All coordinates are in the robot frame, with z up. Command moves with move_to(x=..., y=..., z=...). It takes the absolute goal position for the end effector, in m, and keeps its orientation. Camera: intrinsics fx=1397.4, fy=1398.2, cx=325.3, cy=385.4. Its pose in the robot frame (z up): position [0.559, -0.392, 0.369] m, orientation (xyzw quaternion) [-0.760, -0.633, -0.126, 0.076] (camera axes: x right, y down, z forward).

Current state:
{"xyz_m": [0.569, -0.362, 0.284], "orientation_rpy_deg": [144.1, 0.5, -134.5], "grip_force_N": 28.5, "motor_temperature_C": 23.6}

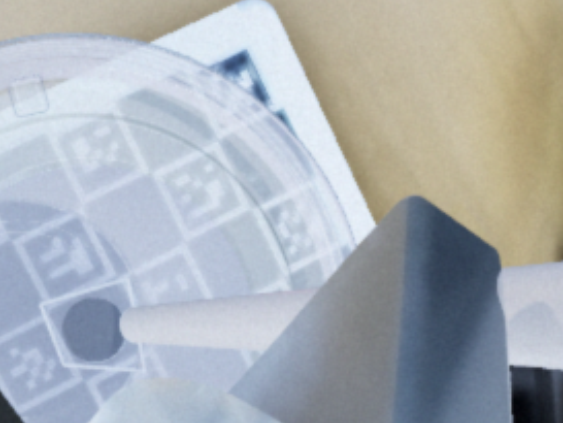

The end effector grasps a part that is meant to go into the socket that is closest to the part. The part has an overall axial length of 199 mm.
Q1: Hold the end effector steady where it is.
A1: move_to(x=0.569, y=-0.362, z=0.284)

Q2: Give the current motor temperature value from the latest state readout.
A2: 23.6 C
